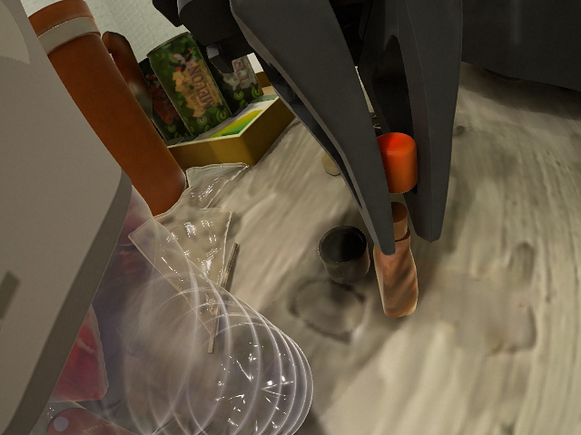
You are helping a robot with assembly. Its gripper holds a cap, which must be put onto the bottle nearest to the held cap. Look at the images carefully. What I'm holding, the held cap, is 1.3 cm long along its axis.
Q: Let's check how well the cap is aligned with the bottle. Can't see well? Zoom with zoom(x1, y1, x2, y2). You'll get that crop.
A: zoom(340, 120, 450, 230)
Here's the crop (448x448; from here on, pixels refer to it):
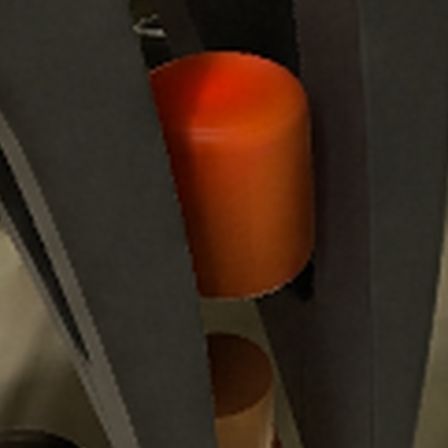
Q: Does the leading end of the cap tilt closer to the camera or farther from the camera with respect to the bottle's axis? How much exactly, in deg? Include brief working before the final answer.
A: If it were straight, the cap would be seen about 49° from end-on
It's seen about 52° from end-on
Its top leans 52 - 49 = 3° farther from the camera, so its leading end points closer to the camera
=> 3° closer
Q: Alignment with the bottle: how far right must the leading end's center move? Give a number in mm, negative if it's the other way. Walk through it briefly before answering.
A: Leading end at [228, 250], bottle at [216, 373]
Gap along the axis ≈ 12.4 mm
Pushed straight on, it lands at [234, 367]
Its miss has a component of 18.7 px right
Scale that way ≈ 12.24 px/mm
Offset = 18.7 / 12.24 = 1.5 mm
=> -1.5
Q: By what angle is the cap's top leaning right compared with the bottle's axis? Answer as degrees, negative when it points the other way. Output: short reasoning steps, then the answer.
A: Leading end at [228, 250]
10 mm back along its center line: [220, 131]
If it were straight, that would be at [219, 135]
The difference has a component of 0.9 px right
At about 14.89 px/mm, that's 0.9 / 14.89 = 0.1 mm
Its top leans asin(0.1 / 10) = 1° that way, so its leading end points left
=> 1
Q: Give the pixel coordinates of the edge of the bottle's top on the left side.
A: [158, 375]
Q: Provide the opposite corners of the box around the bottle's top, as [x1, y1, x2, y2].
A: [159, 332, 273, 417]
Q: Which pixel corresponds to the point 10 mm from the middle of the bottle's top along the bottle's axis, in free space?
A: [210, 280]
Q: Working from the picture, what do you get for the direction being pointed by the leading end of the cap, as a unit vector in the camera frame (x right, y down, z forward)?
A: [0.31, 0.69, 0.65]
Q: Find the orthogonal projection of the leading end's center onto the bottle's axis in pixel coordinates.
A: [208, 256]
